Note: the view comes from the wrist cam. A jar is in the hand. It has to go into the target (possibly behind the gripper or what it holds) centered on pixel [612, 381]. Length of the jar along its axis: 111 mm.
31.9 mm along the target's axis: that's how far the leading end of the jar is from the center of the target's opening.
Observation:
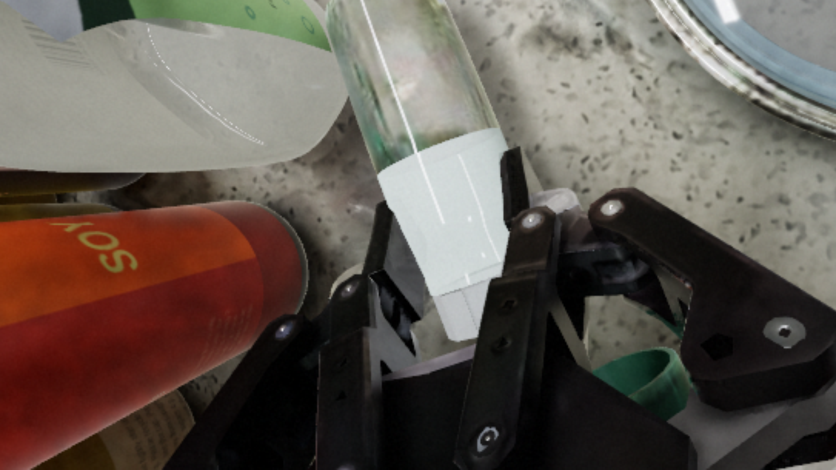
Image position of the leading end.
[502, 316]
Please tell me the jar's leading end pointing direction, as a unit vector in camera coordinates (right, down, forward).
[0.37, 0.93, -0.03]
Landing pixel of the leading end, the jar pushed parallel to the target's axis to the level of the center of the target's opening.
[550, 409]
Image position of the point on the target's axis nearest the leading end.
[563, 286]
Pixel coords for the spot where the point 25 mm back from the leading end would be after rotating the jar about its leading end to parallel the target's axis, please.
[466, 245]
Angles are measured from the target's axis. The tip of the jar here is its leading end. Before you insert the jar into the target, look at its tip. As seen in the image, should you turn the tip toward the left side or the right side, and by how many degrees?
The right side, 6 degrees
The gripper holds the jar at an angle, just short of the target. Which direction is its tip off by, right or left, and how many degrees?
Left, 6 degrees
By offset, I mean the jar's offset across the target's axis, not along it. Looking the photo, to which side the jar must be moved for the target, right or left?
Right
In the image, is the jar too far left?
Yes
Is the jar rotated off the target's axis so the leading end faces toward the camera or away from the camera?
away
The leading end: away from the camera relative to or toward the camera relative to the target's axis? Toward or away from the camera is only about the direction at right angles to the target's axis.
away
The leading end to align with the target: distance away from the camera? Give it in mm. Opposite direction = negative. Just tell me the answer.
-3.6
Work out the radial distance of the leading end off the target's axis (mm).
21.5 mm
